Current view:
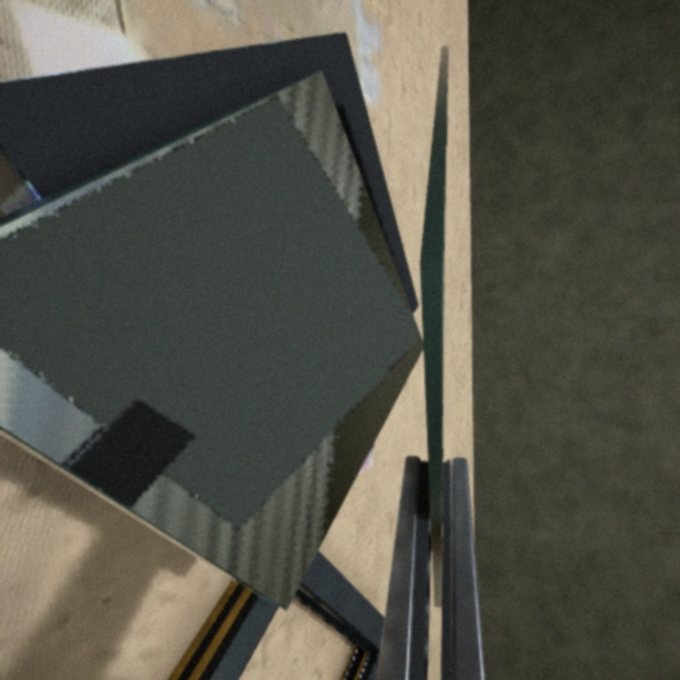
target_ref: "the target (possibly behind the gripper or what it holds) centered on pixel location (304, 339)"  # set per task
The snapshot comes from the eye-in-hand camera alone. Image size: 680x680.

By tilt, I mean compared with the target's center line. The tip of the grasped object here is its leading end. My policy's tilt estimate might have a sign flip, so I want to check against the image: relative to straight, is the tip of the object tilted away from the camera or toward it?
The tip is tilted toward the camera.
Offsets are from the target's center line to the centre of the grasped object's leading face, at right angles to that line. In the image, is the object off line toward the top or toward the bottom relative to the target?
Toward the top
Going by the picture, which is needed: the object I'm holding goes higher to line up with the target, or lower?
lower
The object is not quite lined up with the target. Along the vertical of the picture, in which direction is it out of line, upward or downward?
Upward
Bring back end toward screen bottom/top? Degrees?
Toward screen bottom, 2°
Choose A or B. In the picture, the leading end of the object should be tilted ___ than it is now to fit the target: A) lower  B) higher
B
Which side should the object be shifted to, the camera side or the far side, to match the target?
The camera side, 19.8 mm.
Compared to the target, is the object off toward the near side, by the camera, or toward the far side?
Toward the far side, 19.8 mm.
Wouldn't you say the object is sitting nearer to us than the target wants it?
No
